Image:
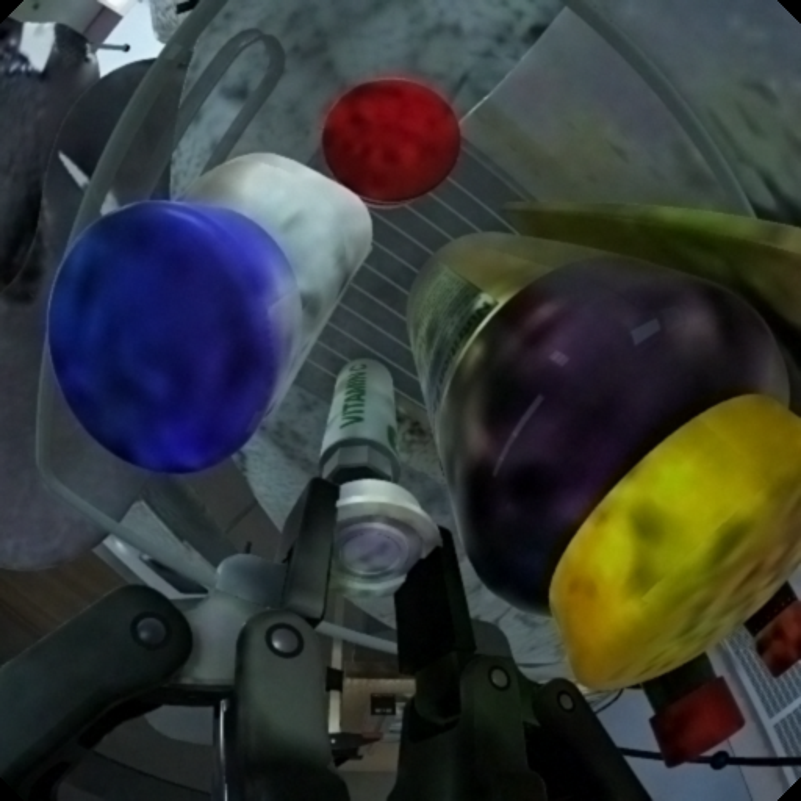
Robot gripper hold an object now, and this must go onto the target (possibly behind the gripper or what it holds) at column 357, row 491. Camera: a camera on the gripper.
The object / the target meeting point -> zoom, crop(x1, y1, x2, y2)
crop(210, 400, 420, 610)
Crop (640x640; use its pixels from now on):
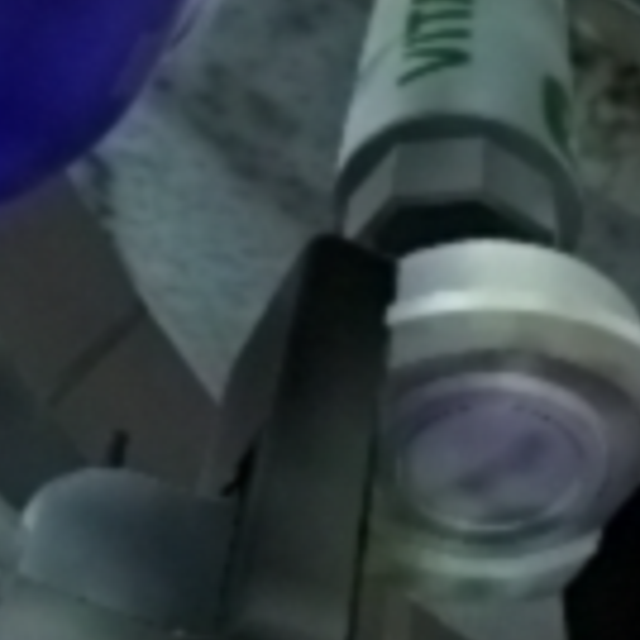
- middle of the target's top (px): x=452, y=277
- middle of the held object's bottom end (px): x=486, y=368
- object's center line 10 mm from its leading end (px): x=490, y=449
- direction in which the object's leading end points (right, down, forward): [-0.09, -0.39, 0.91]
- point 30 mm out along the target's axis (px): x=442, y=505
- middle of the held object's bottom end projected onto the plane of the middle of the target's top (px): x=488, y=233
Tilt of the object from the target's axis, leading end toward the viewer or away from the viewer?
away
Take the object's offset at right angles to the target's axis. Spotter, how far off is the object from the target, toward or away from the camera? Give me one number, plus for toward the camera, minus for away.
+6 mm
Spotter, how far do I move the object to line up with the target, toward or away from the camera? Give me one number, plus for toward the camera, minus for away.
-6 mm
